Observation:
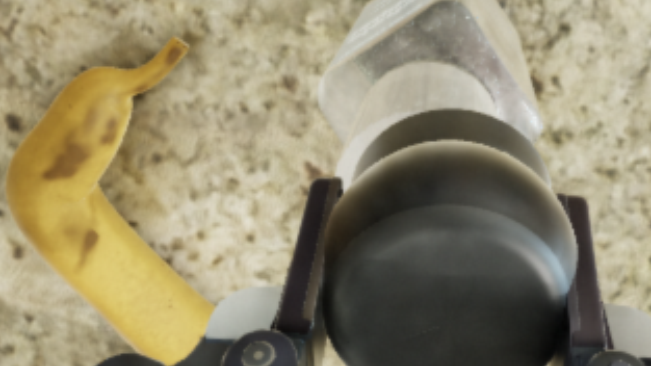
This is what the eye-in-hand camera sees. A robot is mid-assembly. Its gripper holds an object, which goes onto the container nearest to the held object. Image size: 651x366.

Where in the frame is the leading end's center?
(451, 199)
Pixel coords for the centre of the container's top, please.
(421, 192)
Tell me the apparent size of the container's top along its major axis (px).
175 px
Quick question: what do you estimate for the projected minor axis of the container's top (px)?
158 px
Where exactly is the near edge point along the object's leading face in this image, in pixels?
(459, 107)
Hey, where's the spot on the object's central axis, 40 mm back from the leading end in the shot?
(447, 310)
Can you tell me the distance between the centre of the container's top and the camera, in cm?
18.6 cm
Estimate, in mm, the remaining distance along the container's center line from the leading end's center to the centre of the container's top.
2.8 mm
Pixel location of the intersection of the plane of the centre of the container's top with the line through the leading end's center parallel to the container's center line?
(451, 193)
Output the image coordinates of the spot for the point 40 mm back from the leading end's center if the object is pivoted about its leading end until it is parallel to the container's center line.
(448, 295)
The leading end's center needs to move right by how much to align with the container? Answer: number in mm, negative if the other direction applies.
-7.3
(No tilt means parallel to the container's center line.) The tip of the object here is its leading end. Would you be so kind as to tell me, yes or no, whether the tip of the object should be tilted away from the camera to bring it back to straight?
Yes
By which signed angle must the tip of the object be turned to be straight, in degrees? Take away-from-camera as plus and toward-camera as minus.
+5°
